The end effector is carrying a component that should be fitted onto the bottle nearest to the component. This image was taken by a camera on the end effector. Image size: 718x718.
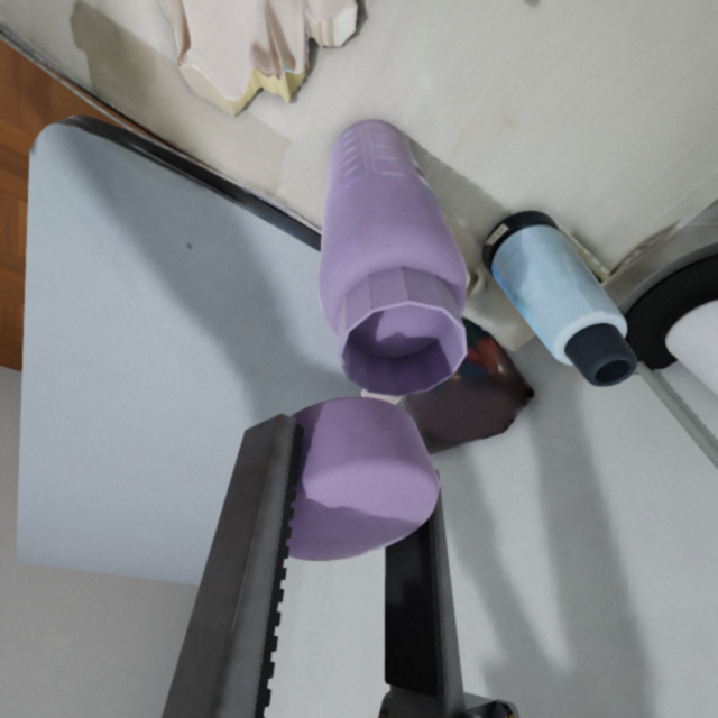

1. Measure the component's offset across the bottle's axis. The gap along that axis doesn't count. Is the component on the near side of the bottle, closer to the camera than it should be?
No

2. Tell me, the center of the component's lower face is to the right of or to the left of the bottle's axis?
Left

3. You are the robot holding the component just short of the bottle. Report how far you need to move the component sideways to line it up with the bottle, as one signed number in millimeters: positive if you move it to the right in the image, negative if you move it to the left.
+26 mm

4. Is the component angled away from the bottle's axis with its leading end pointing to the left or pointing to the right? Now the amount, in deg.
Left, 11°

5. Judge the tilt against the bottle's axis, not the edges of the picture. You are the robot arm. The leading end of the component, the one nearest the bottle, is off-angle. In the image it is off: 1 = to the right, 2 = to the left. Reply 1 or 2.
2

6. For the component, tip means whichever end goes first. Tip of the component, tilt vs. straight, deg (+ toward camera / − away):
-2°

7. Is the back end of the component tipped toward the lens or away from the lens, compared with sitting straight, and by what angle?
Toward the lens, 2°

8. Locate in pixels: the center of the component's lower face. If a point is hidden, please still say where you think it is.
(340, 449)

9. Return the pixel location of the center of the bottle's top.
(402, 354)

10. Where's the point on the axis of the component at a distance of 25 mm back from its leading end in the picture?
(355, 517)

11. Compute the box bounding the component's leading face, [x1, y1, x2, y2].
[259, 394, 415, 492]

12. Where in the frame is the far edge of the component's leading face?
(348, 488)

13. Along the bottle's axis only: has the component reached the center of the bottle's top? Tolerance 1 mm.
No

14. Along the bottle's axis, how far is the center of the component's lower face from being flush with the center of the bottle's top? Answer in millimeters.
31 mm

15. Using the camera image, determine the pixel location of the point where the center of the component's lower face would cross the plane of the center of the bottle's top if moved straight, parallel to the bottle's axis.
(341, 385)

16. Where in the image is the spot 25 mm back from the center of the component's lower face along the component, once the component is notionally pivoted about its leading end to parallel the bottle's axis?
(340, 521)
